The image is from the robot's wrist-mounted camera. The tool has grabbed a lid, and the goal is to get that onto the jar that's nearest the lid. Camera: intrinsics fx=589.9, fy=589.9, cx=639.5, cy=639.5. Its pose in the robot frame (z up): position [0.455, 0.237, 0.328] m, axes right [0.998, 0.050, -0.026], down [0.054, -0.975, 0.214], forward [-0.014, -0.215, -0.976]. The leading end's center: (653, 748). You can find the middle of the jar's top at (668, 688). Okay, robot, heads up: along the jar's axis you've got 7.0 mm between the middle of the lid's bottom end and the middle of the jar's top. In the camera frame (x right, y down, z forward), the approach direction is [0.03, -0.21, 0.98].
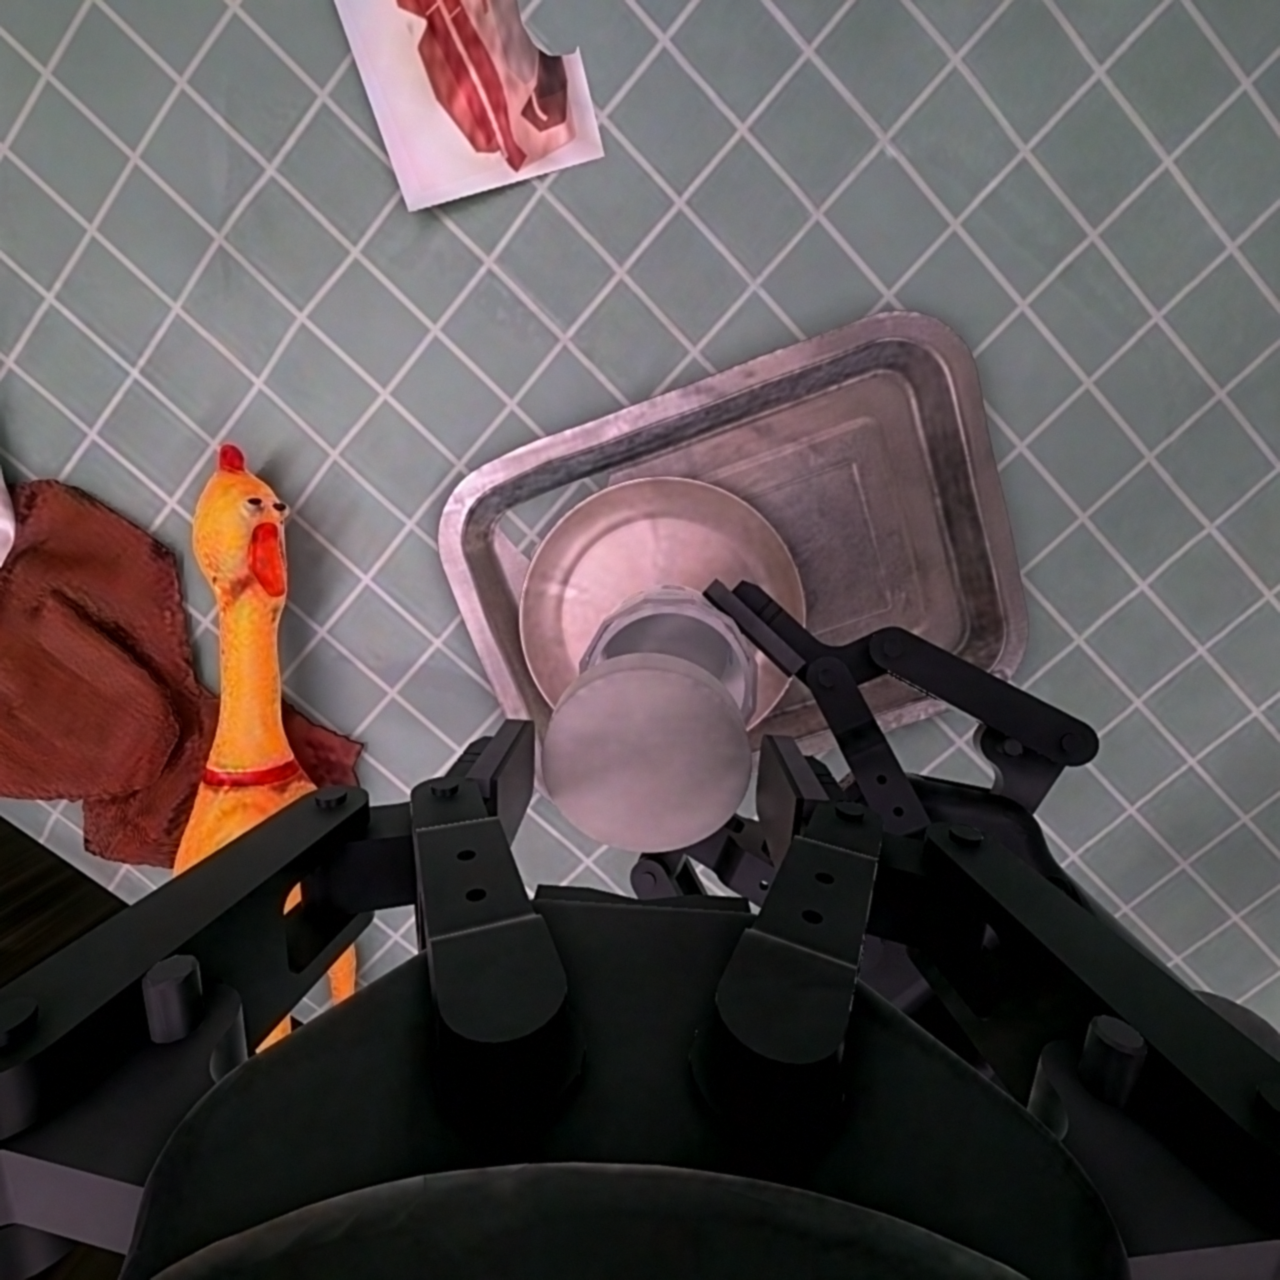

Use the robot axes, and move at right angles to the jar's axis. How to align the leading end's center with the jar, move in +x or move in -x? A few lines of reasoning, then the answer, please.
Move right ≈ 4.4 mm, along [1.00, 0.08, 0.00]
Move away from the camera ≈ -14.6 mm, along [0.08, -1.00, 0.00]
x: 4.4 × 1.0 + -14.6 × 0.08 = 3.2 mm
=> +x
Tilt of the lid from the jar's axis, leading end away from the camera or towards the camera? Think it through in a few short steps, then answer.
If it were straight, the lid would be seen about 23° from end-on
It's seen about 31° from end-on
Its tail end leans 31 - 23 = 8° away from the camera, so its leading end points towards the camera
=> Towards
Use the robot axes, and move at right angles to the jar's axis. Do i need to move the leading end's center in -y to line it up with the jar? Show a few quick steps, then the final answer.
Move right ≈ 4.4 mm, along [1.00, 0.08, 0.00]
Move away from the camera ≈ -14.6 mm, along [0.08, -1.00, 0.00]
y: 4.4 × 0.08 + -14.6 × -1.0 = 15.0 mm
=> No
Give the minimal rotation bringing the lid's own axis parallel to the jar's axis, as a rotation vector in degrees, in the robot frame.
[-8, 0, 0]
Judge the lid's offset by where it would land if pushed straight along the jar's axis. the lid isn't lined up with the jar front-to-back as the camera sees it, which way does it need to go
forward, toward the camera
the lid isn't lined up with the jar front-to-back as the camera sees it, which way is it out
back, away from the camera
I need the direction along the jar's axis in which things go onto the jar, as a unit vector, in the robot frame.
[0.00, 0.00, -1.00]
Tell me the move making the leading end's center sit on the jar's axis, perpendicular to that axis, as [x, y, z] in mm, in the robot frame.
[3.2, 14.9, 0.0]
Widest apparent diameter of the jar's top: 166 px
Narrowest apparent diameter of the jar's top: 158 px
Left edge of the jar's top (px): (584, 690)
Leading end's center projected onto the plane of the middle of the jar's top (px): (653, 738)
